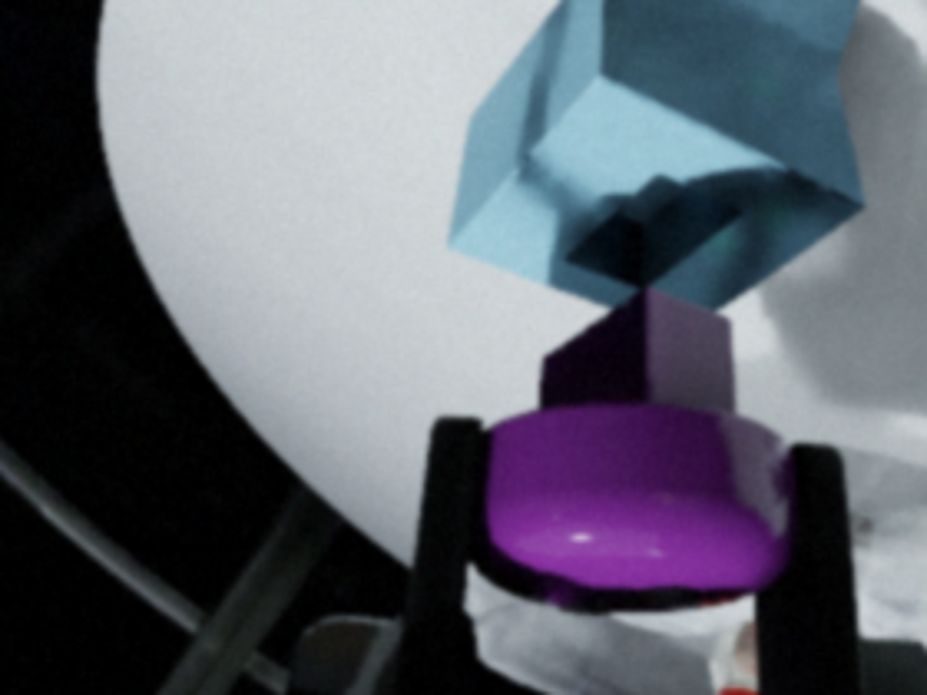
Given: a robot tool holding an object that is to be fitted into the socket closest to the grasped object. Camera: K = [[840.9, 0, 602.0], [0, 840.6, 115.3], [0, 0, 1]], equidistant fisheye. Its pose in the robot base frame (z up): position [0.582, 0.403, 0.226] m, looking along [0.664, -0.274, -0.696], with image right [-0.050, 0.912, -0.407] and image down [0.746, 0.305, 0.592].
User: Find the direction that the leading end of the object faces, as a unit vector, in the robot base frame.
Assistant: [-0.08, -0.38, -0.92]
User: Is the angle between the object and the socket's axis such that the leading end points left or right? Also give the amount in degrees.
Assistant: 0 deg
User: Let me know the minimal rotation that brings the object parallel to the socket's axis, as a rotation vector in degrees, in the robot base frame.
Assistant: [0, 0, 0]
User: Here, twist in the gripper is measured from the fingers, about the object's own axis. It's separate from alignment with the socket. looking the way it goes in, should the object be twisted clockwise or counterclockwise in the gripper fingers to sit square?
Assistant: counterclockwise
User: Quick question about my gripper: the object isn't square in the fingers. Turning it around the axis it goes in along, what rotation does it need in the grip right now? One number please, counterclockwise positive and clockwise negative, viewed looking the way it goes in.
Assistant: 24°
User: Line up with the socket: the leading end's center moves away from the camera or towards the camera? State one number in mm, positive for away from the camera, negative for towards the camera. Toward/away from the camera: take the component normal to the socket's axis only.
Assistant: 10.1
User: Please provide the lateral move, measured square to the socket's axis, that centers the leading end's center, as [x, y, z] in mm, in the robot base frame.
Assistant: [9.8, 3.3, -2.1]
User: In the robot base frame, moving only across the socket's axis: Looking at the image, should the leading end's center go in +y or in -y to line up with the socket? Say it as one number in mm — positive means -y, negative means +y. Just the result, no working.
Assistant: -3.3
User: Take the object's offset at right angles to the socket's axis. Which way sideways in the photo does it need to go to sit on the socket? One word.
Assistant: right
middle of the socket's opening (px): [650, 237]
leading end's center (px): [632, 338]
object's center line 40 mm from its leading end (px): [628, 599]
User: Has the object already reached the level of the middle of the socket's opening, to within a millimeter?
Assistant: no
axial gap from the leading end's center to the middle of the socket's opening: 26.4 mm
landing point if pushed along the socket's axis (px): [633, 202]
